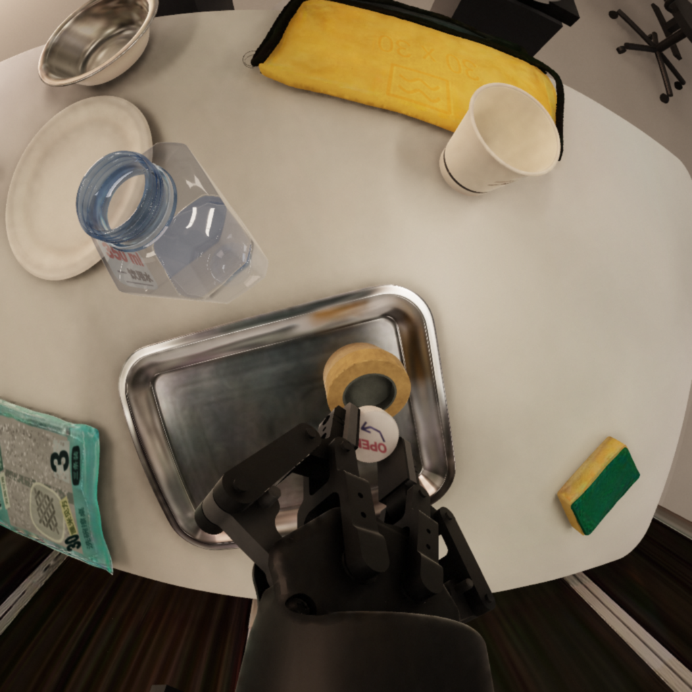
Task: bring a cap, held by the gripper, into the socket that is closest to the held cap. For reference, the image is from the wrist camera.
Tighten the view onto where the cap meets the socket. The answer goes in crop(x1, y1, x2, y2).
crop(280, 330, 420, 470)
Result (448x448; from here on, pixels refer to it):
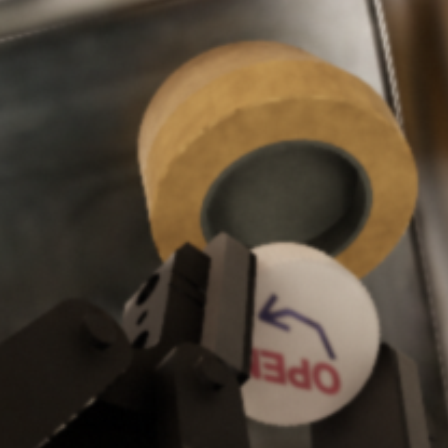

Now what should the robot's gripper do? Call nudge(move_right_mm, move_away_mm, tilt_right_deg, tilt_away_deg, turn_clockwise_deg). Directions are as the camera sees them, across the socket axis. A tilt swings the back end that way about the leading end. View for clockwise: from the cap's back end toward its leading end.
nudge(8.1, 3.3, -11, 26, 0)

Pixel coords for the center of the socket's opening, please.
(287, 211)

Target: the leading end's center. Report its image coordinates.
(278, 326)

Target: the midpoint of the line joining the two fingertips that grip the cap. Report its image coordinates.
(284, 351)

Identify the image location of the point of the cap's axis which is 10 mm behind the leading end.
(293, 342)

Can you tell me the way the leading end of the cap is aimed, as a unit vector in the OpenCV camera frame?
[-0.21, -0.05, 0.98]

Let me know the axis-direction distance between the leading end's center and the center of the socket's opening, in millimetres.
34.3 mm

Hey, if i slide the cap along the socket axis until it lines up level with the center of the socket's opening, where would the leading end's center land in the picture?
(246, 210)
